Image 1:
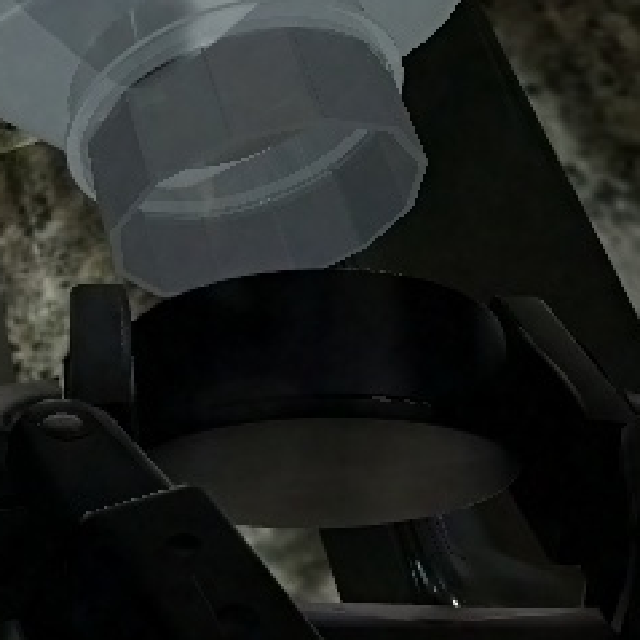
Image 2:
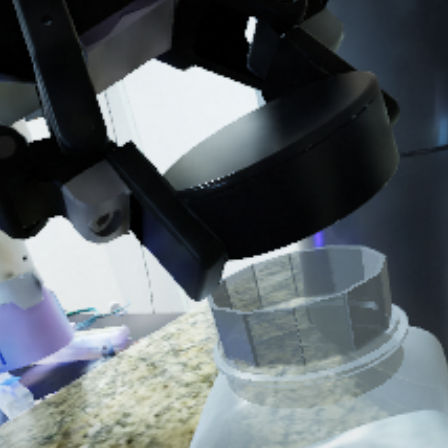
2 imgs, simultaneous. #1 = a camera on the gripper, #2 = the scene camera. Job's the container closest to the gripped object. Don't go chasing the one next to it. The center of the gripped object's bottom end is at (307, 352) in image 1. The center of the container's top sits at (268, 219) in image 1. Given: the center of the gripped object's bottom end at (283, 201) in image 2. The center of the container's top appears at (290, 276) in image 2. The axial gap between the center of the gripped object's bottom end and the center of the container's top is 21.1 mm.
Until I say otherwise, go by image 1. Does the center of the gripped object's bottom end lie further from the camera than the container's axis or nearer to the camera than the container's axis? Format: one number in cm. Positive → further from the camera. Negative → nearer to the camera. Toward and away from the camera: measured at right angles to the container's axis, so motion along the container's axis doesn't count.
0.30
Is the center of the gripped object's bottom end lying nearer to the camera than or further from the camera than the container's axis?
Further
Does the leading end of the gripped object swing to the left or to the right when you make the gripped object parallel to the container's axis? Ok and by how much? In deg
Left, 14.0°
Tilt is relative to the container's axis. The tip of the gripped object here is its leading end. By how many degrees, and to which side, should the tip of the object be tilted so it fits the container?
14.0° to the left
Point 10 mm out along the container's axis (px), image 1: (287, 276)
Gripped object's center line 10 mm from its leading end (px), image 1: (311, 418)
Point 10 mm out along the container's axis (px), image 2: (283, 241)
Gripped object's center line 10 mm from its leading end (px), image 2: (269, 165)
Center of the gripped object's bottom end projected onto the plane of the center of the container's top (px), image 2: (298, 276)
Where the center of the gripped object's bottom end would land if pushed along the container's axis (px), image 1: (266, 229)
